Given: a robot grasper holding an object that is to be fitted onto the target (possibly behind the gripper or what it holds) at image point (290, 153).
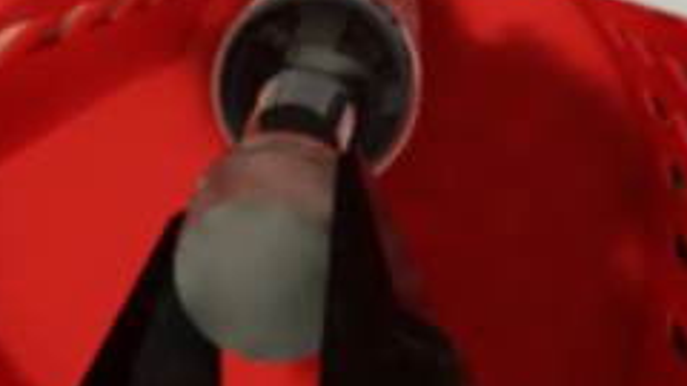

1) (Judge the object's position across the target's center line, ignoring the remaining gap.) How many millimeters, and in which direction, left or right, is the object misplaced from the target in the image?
2 mm, right
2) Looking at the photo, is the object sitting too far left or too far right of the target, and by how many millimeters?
Too far right, 2 mm
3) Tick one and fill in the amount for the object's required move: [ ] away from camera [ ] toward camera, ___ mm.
Toward camera, 2 mm
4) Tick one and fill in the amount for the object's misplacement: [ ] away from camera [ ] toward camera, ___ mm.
Away from camera, 2 mm
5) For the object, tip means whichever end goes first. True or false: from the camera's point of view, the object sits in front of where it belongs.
False
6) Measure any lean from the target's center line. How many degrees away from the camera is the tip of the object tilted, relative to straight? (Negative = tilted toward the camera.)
-6°
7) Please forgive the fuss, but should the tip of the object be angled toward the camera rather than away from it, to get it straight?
No
